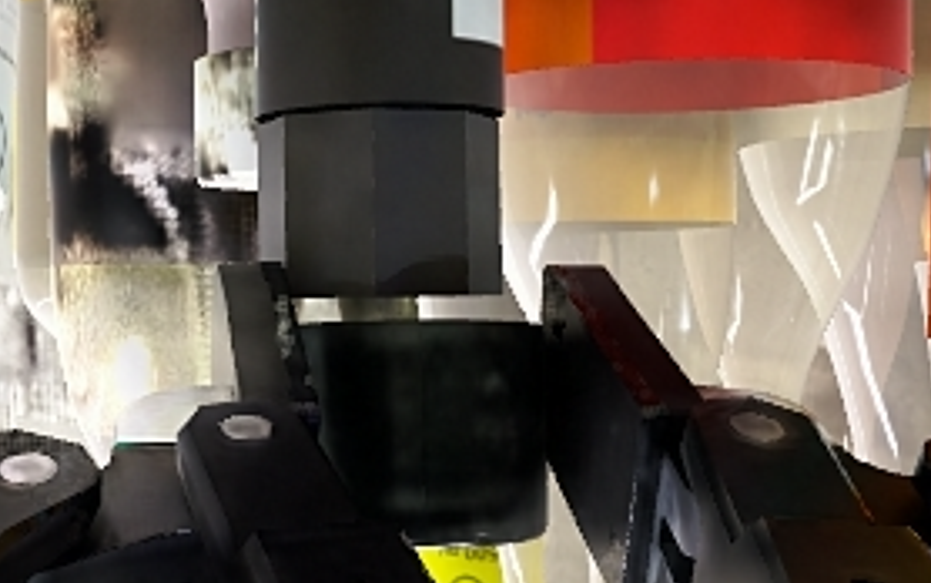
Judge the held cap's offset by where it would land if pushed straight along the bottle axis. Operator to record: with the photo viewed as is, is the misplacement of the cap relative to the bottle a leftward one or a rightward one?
Rightward

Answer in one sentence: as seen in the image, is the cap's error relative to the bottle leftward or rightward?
Its error is rightward.

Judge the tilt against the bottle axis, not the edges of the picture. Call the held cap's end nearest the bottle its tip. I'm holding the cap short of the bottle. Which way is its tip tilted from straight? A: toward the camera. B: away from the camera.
B

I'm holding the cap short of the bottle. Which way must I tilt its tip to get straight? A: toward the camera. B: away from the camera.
A
